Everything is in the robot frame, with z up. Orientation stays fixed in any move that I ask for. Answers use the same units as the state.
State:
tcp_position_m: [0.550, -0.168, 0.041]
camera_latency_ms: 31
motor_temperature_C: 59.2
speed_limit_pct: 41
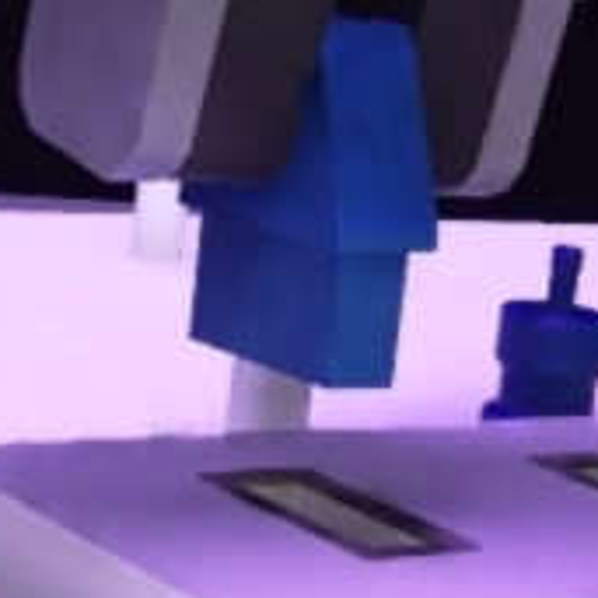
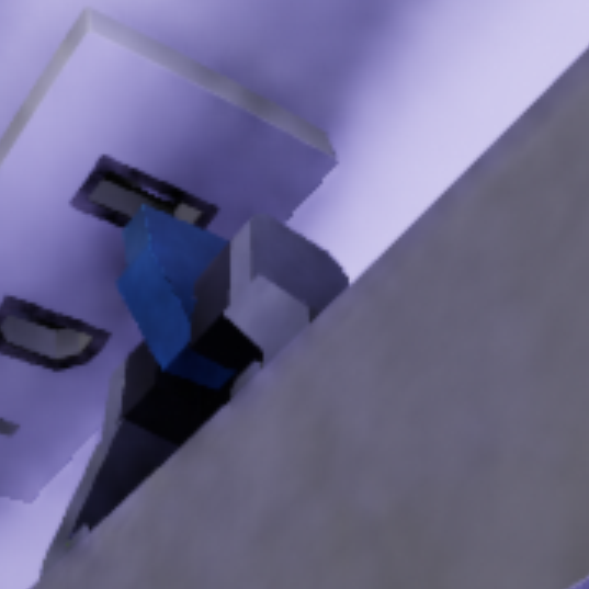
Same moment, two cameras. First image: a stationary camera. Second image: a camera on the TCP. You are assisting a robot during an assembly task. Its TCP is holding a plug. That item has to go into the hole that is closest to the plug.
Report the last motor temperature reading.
59.2 C

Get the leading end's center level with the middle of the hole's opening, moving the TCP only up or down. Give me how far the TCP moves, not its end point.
[0.000, 0.000, -0.012]

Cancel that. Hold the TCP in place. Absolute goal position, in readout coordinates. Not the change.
[0.550, -0.168, 0.041]
